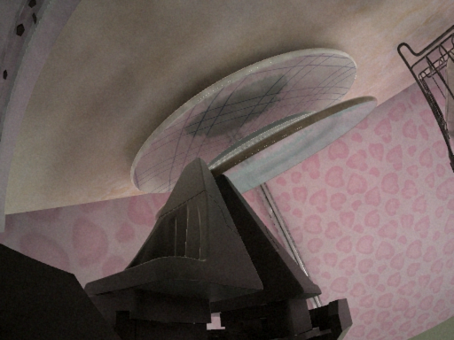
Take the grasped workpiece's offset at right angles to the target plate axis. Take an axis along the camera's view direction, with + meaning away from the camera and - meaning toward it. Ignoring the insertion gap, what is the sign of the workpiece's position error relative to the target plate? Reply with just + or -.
-
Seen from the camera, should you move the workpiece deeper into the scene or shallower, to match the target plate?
Deeper
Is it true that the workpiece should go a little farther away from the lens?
Yes
